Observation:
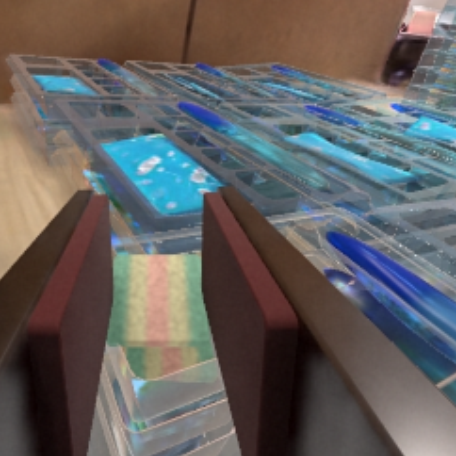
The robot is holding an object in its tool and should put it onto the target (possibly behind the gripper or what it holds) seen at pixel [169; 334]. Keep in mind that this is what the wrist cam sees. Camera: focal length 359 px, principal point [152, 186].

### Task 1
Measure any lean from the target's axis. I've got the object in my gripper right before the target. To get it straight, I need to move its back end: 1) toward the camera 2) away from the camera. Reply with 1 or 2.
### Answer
2

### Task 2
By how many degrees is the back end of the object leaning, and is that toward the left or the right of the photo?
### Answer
4°, toward the left.

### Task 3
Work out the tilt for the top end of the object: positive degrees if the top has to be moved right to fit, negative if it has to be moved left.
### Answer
+4°

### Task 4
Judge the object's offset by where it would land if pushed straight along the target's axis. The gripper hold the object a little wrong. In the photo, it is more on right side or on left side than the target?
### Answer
Left side

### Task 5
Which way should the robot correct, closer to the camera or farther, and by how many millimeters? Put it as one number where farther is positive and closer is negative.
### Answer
+3.8 mm

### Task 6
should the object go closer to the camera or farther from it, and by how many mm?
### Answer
farther from the camera, 3.8 mm

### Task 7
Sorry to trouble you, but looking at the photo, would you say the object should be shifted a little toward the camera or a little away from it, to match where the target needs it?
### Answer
away
